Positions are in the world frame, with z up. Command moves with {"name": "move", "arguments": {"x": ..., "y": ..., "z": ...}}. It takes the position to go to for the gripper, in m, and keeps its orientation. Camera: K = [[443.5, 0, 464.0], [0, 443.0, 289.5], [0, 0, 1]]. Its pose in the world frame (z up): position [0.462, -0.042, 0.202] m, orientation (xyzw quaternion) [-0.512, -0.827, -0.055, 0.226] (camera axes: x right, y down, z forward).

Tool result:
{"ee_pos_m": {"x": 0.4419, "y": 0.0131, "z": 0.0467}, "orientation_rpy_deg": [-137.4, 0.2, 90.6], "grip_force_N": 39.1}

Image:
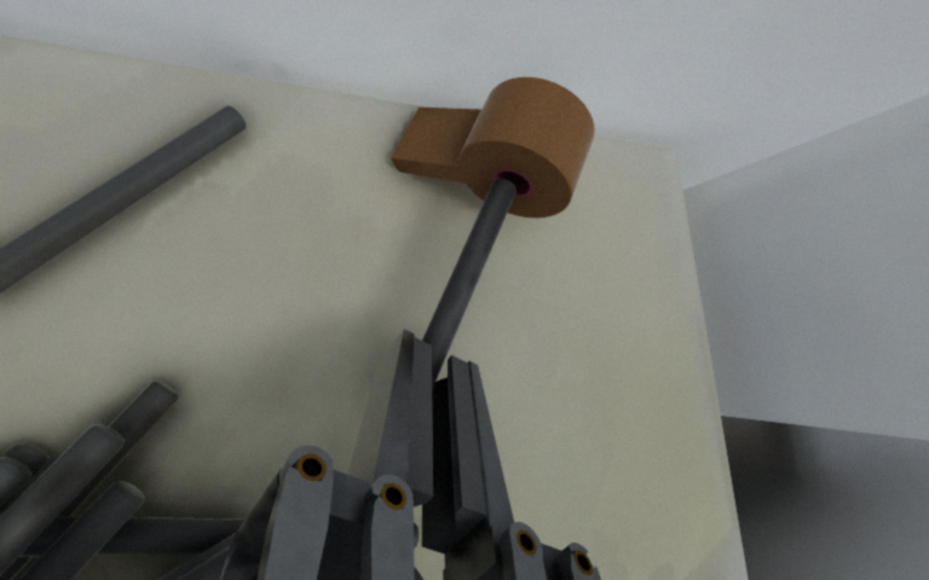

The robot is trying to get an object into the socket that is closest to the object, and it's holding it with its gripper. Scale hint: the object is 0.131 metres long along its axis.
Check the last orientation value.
[-137.4, 0.2, 90.6]

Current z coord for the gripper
0.0467 m

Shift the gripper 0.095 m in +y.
{"name": "move", "arguments": {"x": 0.4419, "y": 0.1081, "z": 0.0467}}
